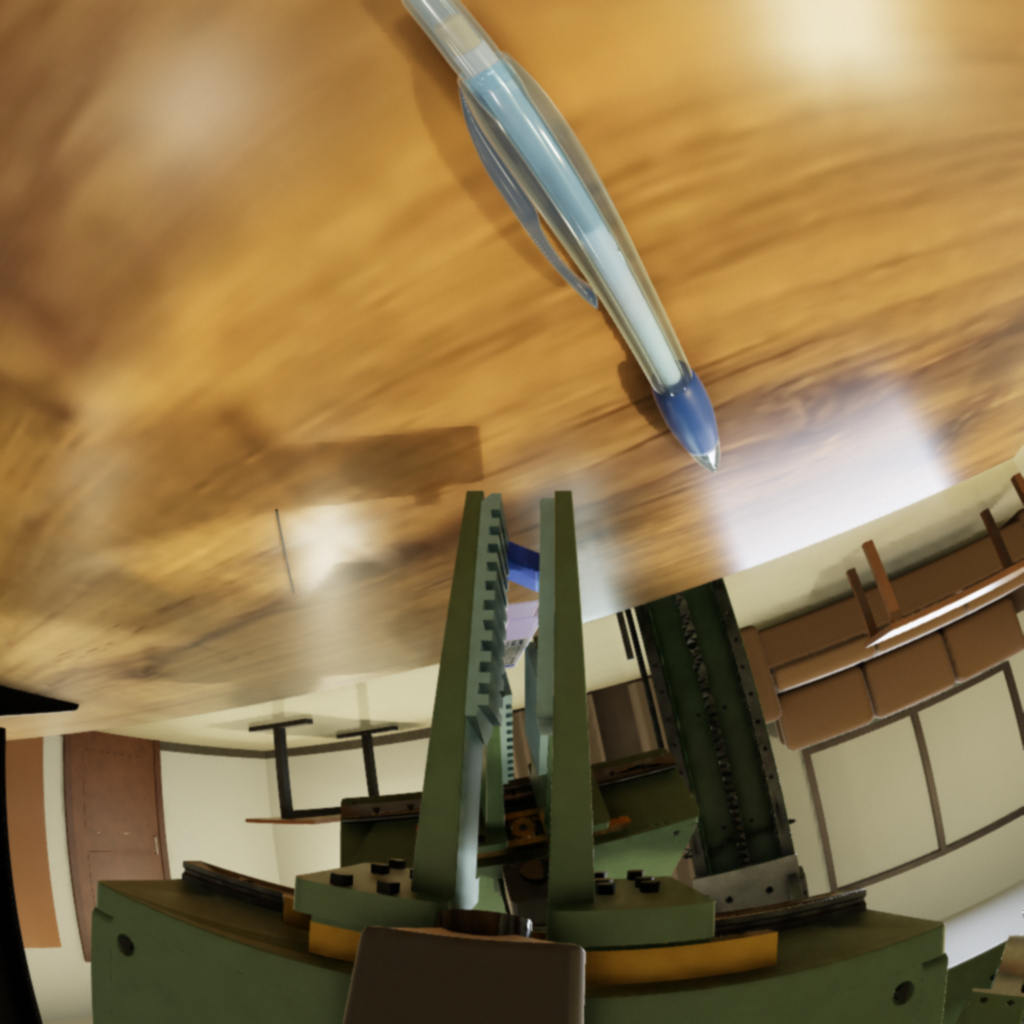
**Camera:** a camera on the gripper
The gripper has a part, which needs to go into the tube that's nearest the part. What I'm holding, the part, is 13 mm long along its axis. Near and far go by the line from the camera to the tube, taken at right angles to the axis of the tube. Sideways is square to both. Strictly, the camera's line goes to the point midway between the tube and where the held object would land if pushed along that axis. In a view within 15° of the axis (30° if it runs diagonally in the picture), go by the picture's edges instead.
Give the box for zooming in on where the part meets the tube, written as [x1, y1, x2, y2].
[480, 540, 580, 640]
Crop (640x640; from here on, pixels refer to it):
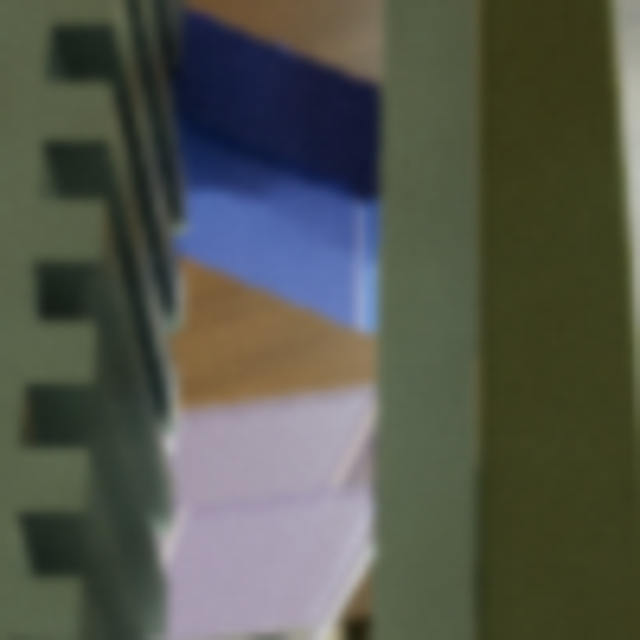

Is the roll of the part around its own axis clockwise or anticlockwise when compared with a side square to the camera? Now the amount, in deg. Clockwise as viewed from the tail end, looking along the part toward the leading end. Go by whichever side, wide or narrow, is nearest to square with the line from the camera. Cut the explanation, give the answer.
33° clockwise

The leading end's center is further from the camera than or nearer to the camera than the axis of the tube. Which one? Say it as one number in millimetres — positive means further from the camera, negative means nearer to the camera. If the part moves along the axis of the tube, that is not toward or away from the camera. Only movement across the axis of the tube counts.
5.2

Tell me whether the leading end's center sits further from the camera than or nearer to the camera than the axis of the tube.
further

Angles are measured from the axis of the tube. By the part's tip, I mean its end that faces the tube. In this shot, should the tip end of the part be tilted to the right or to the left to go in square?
It should be tilted to the left.

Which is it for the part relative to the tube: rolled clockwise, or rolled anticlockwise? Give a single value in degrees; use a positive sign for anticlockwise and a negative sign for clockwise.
-38

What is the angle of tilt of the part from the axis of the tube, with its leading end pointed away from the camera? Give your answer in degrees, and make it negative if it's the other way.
-4
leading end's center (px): (291, 262)
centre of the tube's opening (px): (283, 450)
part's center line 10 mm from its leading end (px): (276, 135)
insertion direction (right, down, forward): [-0.10, 0.47, 0.88]
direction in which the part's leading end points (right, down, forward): [0.08, 0.58, 0.81]
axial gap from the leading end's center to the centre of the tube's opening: 6.7 mm
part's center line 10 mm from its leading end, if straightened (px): (325, 168)
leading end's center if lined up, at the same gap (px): (304, 399)
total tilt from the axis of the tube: 13°
